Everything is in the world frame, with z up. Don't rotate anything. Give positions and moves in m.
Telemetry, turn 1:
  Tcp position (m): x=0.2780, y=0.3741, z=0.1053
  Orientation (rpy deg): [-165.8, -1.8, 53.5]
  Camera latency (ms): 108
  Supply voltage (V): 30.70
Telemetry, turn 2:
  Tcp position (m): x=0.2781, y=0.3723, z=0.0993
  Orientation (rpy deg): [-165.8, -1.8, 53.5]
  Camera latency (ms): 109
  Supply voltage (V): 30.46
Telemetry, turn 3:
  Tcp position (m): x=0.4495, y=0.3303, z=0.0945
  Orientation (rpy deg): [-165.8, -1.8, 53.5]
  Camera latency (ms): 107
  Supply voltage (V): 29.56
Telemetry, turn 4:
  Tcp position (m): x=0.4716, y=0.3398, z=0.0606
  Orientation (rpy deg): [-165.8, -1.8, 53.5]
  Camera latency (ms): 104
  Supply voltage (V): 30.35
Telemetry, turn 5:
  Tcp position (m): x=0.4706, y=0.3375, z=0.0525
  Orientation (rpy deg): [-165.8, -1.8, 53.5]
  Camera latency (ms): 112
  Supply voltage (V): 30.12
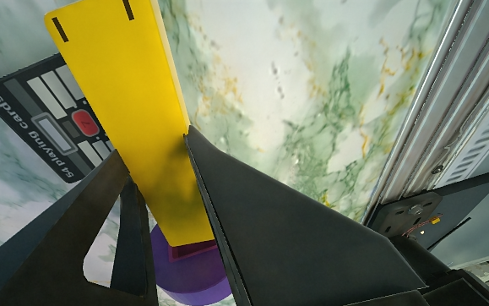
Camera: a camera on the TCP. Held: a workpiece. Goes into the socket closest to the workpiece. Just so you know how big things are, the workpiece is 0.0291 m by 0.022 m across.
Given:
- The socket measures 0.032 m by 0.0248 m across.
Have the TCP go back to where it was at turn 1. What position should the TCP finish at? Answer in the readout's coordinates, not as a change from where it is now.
x=0.2780, y=0.3741, z=0.1053
